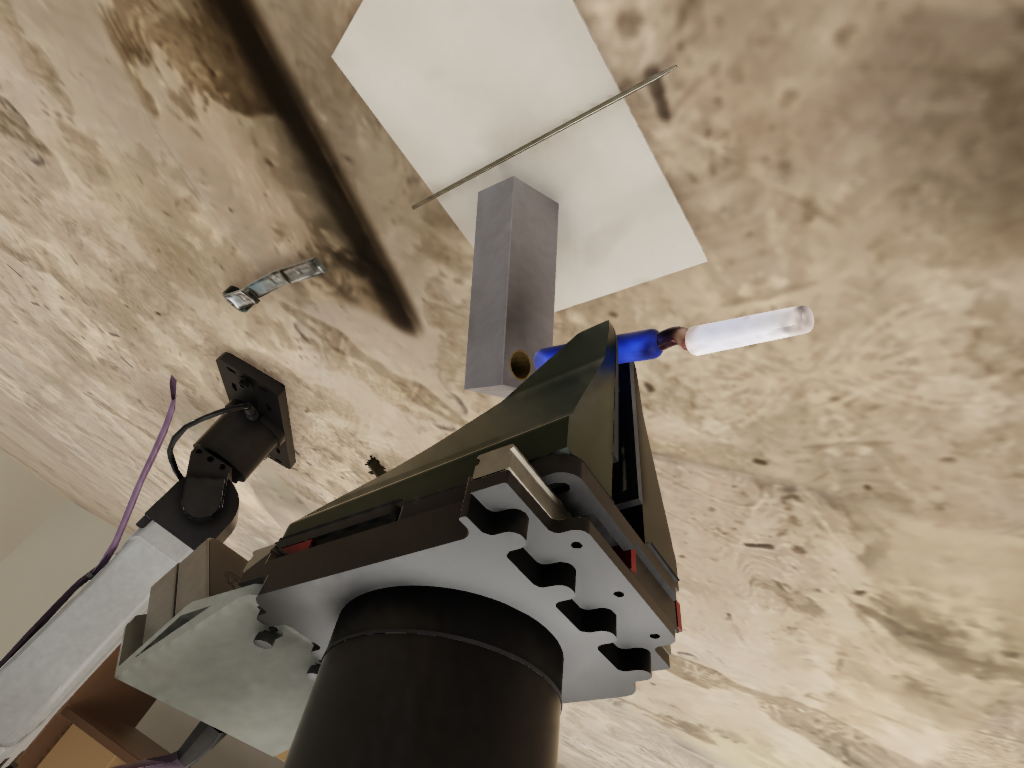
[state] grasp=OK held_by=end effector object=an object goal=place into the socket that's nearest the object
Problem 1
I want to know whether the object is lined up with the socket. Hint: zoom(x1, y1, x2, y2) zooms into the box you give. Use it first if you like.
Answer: zoom(490, 300, 590, 400)
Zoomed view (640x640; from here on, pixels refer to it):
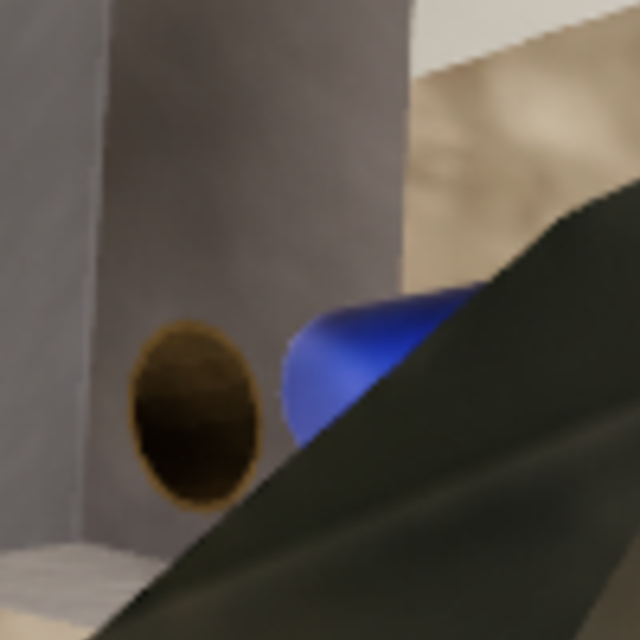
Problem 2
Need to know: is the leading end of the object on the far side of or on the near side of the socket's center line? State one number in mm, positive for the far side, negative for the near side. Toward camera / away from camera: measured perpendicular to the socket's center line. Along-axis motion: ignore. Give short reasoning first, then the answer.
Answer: Leading end at [313, 398], socket at [196, 416]
Gap along the axis ≈ 12.0 mm
Pushed straight in, it lands at [166, 420]
Its miss has a component of 30.0 px to the near side
Scale that way ≈ 10.9 px/mm
Offset = 30.0 / 10.9 = 2.8 mm
So: -2.8
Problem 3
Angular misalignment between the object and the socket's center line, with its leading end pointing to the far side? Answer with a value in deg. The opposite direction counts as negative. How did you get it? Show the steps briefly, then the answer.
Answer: If it were straight, the object would be seen about 50° from end-on
It's seen about 50° from end-on
Its rear end leans 50 - 50 = 0°
So: 0
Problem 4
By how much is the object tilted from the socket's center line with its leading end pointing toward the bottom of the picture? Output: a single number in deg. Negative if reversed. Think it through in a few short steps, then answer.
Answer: Leading end at [313, 398]
10 mm back along its center line: [443, 374]
If it were straight, that would be at [444, 378]
The difference has a component of 4.1 px toward the top of the picture
At about 17.38 px/mm, that's 4.1 / 17.38 = 0.2 mm
Its rear end leans asin(0.2 / 10) = 1° that way, so its leading end points toward the bottom of the picture
So: 1
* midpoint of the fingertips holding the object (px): [627, 335]
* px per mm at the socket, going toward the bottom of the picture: 16.1
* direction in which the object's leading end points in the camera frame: [-0.72, 0.11, 0.69]
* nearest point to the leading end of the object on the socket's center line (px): [343, 395]
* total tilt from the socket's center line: 1°
